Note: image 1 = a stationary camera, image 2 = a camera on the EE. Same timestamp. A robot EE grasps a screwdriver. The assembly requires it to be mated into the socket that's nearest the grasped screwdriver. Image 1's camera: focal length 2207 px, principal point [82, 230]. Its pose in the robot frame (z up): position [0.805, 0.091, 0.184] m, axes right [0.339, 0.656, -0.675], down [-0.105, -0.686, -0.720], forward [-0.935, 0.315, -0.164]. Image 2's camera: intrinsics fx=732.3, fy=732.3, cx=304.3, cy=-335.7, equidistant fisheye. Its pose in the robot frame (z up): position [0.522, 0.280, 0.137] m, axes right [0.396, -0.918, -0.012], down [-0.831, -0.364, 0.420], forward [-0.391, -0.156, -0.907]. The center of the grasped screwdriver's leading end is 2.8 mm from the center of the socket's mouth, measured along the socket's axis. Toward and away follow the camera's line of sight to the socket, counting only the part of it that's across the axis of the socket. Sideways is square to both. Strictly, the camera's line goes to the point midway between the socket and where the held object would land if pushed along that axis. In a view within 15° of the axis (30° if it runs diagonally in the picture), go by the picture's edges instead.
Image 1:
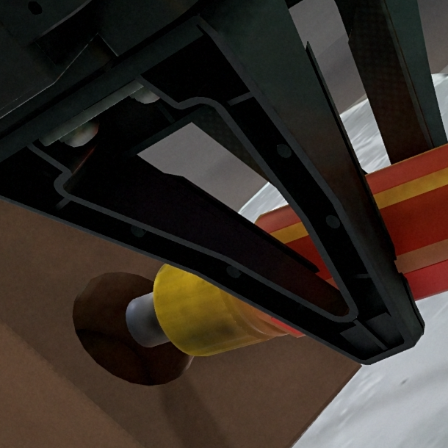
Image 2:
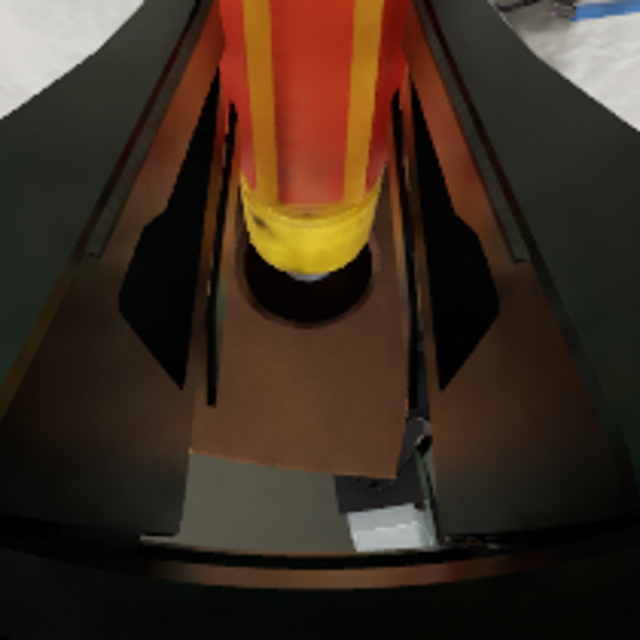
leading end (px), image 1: [141, 323]
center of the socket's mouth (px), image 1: [134, 327]
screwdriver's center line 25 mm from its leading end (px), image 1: [230, 292]
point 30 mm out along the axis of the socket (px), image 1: [193, 243]
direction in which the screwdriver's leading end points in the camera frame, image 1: [-0.66, 0.27, 0.70]
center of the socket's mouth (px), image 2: [306, 263]
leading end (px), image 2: [309, 259]
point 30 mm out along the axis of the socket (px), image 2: [304, 258]
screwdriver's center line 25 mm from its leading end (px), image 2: [309, 193]
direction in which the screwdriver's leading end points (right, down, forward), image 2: [0.00, 0.96, 0.29]
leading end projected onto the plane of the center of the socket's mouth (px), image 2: [309, 259]
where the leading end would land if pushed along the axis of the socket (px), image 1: [136, 331]

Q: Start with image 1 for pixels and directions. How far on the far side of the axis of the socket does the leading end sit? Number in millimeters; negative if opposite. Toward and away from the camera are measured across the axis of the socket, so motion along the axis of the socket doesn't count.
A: -0.4

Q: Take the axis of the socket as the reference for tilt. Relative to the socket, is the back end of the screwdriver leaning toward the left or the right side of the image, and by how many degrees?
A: Toward the right side, 25 degrees

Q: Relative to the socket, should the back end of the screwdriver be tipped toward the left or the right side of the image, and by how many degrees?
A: Toward the left side, 25 degrees

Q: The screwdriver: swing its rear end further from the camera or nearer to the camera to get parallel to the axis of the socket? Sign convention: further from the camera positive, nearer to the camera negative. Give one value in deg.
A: 1

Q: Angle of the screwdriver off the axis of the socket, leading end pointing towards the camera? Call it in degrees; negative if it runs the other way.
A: -1

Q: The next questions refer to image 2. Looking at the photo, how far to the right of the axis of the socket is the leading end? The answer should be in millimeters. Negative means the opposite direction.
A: 0.4
